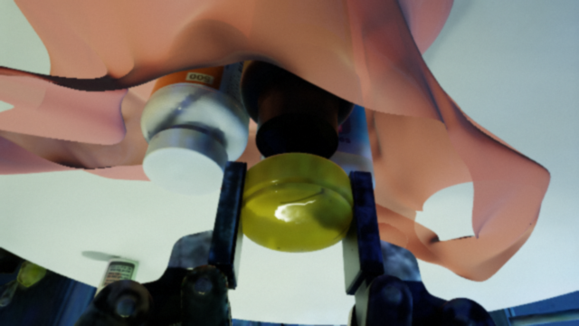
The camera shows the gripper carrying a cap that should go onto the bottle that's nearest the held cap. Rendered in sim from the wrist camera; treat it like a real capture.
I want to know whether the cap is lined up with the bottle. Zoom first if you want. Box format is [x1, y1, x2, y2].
[180, 60, 400, 280]
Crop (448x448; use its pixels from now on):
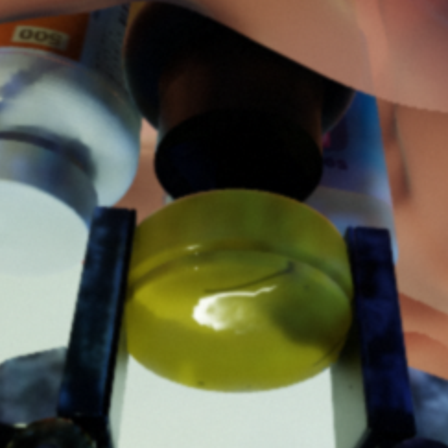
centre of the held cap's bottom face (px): x=236, y=267
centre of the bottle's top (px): x=238, y=169
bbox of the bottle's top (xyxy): [154, 108, 323, 220]
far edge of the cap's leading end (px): x=234, y=329
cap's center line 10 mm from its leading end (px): x=235, y=313
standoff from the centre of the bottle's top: 17.3 mm
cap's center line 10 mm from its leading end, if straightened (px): x=234, y=316
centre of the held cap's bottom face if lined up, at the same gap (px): x=235, y=245
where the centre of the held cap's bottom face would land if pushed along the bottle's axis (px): x=238, y=192

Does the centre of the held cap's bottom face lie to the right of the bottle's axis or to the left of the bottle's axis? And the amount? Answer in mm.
right, 0.2 mm

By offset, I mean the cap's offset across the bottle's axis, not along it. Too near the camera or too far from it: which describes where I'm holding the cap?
Too far from it.

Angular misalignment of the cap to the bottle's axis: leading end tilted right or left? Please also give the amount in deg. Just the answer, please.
left, 1°

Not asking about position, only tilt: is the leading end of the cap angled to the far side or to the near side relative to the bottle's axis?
far side

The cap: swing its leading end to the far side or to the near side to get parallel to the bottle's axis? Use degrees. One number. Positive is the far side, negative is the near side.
-5
